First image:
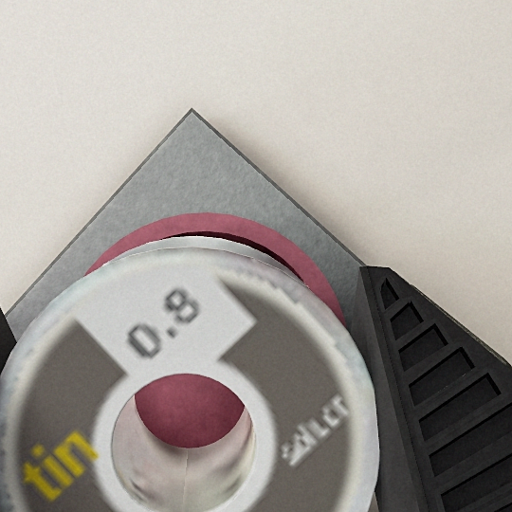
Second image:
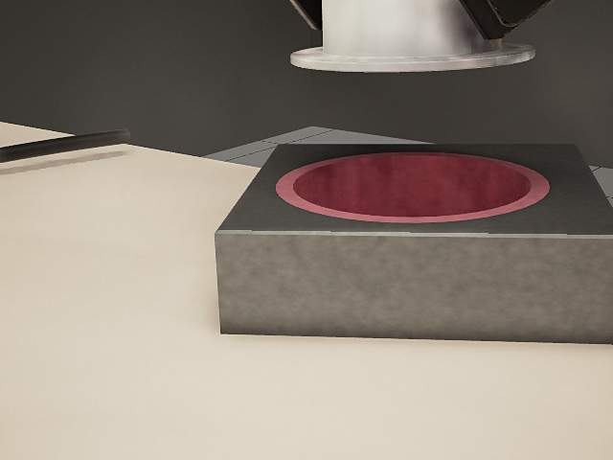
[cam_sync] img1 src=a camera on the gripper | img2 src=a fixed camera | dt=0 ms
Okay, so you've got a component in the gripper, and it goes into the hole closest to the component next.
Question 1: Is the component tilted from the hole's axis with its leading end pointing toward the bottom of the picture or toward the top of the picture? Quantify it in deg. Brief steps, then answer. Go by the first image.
Leading end at x=190, y=390
30 mm back along its center line: x=187, y=444
If it were straight, that would be at x=174, y=438
The difference has a component of 6.5 px toward the bottom of the picture
At about 6.99 px/mm, that's 6.5 / 6.99 = 0.9 mm
Its tail end leans asin(0.9 / 30) = 2° that way, so its leading end points toward the top of the picture
Final answer: Up, 2 deg

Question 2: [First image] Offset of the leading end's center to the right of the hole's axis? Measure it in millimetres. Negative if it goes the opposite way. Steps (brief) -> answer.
Leading end at x=190, y=390, hole at x=201, y=360
Gap along the axis ≈ 30.0 mm
Pushed straight in, it lands at x=200, y=359
Its miss has a component of 0.9 px to the left
Scale that way ≈ 4.43 px/mm
Offset = 0.9 / 4.43 = 0.2 mm
Final answer: -0.2

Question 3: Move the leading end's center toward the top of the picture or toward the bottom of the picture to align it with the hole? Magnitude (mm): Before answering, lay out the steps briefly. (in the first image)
Leading end at x=190, y=390, hole at x=201, y=360
Gap along the axis ≈ 30.0 mm
Pushed straight in, it lands at x=200, y=359
Its miss has a component of 0.2 px toward the top of the picture
Scale that way ≈ 4.45 px/mm
Offset = 0.2 / 4.45 = 0.0 mm
Final answer: 0.0 mm

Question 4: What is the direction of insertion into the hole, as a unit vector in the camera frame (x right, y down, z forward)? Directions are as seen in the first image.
[0.05, 0.02, 1.00]

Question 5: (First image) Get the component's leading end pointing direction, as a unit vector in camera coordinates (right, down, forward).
[-0.01, -0.01, 1.00]

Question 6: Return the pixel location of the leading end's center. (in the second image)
x=411, y=61

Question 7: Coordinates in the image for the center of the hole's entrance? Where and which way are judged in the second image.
x=410, y=182

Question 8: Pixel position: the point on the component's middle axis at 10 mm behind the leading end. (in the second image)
x=410, y=18

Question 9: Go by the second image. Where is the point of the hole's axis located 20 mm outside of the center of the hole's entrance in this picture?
x=410, y=102

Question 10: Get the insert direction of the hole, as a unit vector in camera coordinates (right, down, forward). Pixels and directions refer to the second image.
[0.03, 0.95, 0.31]

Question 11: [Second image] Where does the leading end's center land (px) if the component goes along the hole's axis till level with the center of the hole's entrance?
x=411, y=183
